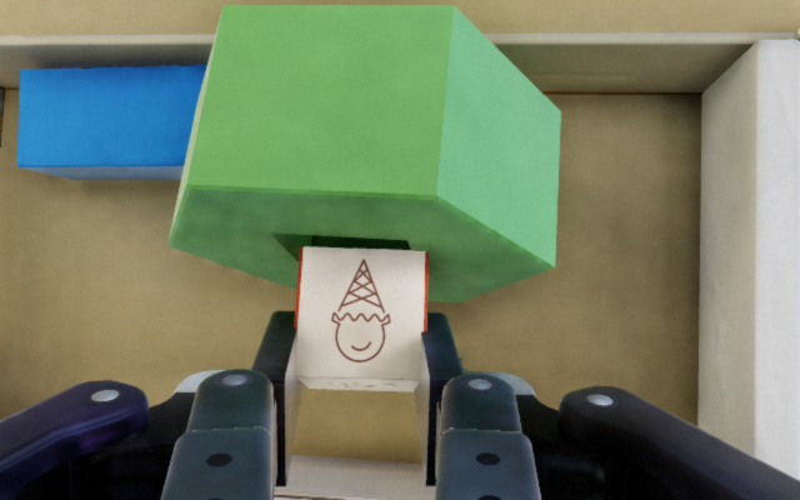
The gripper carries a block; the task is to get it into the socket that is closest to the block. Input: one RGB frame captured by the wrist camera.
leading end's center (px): (366, 265)
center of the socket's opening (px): (352, 257)
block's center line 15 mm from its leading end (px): (363, 328)
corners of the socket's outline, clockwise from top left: (269, 232), (407, 240), (423, 279), (307, 271)
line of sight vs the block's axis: 75°
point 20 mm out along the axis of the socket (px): (341, 342)
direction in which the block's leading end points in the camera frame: [0.03, -0.96, 0.28]
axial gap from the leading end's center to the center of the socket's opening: 0.14 cm
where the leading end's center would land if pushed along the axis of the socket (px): (366, 259)

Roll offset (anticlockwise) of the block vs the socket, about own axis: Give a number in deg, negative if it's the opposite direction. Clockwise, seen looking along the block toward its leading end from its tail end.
-9

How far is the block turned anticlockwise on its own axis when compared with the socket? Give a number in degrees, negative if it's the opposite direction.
-9

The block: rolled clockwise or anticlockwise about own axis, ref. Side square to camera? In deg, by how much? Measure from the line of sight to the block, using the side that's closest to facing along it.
2° anticlockwise

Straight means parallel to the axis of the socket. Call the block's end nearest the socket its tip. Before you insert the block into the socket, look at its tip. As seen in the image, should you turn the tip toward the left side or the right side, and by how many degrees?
The right side, 4 degrees
